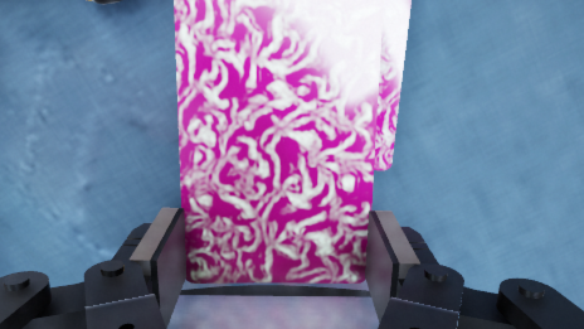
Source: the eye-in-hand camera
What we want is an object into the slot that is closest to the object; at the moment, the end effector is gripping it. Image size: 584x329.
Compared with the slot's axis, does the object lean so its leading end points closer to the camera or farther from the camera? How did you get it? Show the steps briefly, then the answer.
If it were straight, the object would be seen about 59° from end-on
It's seen about 65° from end-on
Its back end leans 65 - 59 = 6° farther from the camera, so its leading end points closer to the camera
Answer: Closer
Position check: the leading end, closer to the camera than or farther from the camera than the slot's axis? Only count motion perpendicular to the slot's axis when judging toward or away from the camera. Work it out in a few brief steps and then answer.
Leading end at [276, 283], slot at [275, 290]
Gap along the axis ≈ 5.4 mm
Pushed straight in, it lands at [276, 298]
Its miss has a component of 7.5 px closer to the camera
Scale that way ≈ 1.71 px/mm
Offset = 7.5 / 1.71 = 4.4 mm
Answer: Closer
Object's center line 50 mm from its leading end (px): [277, 123]
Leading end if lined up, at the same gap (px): [275, 275]
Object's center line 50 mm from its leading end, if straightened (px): [277, 126]
